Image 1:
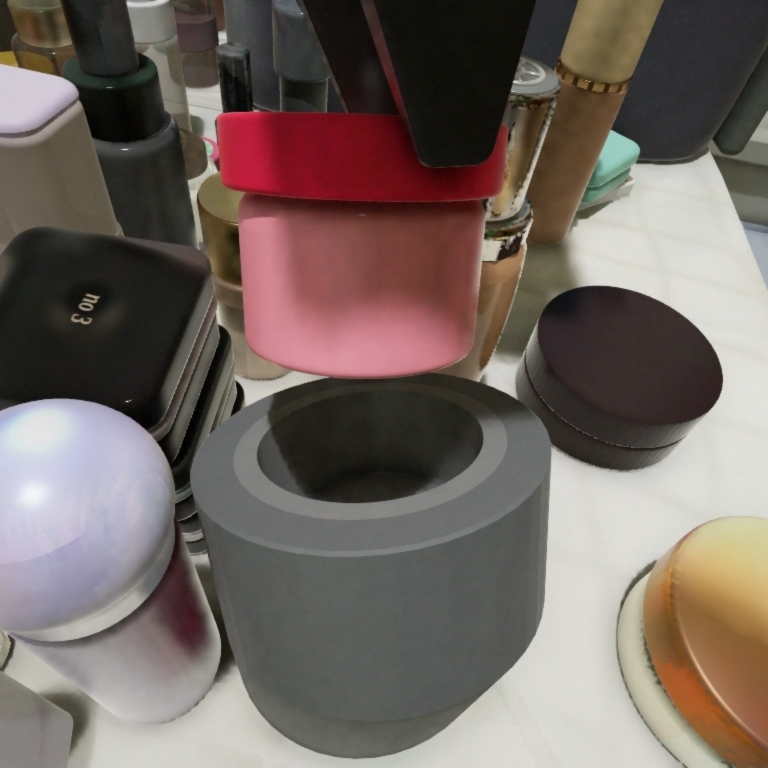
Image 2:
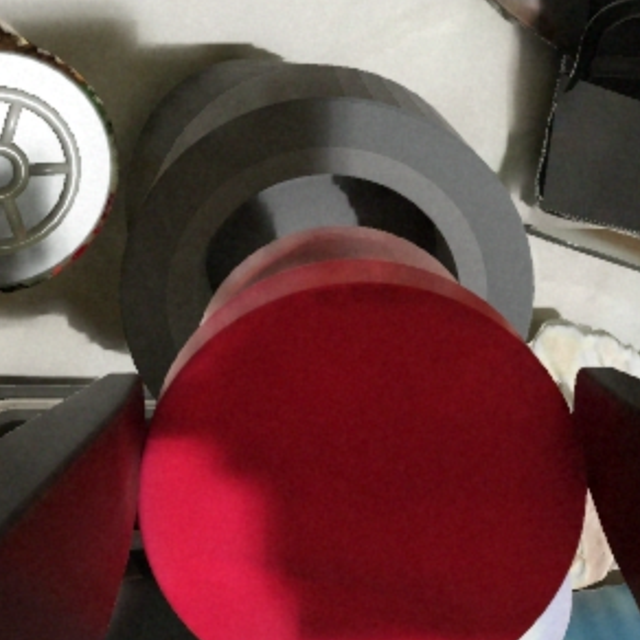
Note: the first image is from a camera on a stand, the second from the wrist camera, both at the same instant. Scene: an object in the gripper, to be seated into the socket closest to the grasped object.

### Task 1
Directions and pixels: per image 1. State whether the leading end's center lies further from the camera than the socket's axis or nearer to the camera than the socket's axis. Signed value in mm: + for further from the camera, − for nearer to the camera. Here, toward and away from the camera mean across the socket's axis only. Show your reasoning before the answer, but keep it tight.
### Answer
Image 1: leading end at [360, 339], socket at [370, 436]
Image 2: leading end at [338, 364], socket at [327, 303]
Let g be the gap along the axis, d the offset away from image 1's camera, and s the offset to the right in image 1
s ≈ 0.0 mm
In image 1 it looks 21.4 mm out along the axis: 0.88 g + 0.48 d = 21.4
In image 2 it looks 0.7 mm across the axis (right is positive): -0.97 d + 0.23 s = 0.7
Solving: g = 24.7 mm, d = -0.7 mm
Final answer: -0.7

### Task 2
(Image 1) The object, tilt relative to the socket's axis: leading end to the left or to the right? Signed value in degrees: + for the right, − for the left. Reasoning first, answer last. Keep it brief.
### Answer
Leading end at [360, 339]
30 mm back along its center line: [363, 196]
If it were straight, that would be at [347, 196]
The difference has a component of 15.9 px to the right
At about 5.02 px/mm, that's 15.9 / 5.02 = 3.2 mm
Its tail end leans asin(3.2 / 30) = 6° that way, so its leading end points to the left
Final answer: -6
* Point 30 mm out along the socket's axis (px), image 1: [358, 315]
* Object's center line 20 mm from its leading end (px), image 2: [347, 416]
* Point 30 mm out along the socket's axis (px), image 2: [336, 378]
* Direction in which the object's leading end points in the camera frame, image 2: [0.00, -0.17, 0.99]
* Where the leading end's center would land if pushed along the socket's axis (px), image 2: [330, 303]
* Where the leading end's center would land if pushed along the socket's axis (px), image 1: [370, 438]
